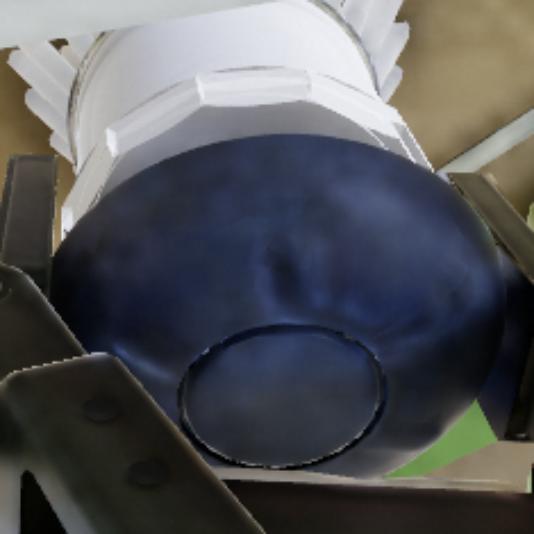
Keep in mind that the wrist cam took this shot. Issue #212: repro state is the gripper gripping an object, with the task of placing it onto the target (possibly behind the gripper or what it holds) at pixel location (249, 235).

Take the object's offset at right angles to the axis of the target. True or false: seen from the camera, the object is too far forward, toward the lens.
False

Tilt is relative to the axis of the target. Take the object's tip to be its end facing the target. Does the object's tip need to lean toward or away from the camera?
It needs to lean away from the camera.

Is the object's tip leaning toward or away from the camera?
It's leaning toward the camera.
